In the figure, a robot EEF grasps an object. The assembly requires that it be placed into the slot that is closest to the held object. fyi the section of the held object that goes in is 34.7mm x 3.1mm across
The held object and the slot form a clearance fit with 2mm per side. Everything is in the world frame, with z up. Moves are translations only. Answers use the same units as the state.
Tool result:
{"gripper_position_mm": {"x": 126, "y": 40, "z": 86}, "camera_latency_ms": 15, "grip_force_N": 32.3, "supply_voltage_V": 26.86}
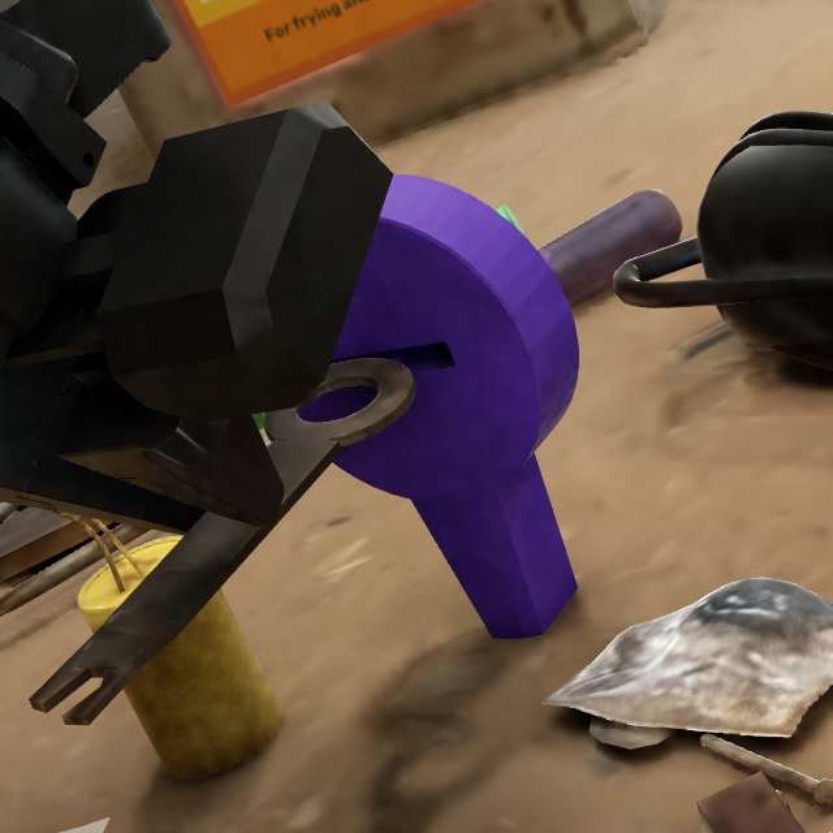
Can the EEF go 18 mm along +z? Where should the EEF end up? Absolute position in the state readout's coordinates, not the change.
{"x": 126, "y": 40, "z": 104}
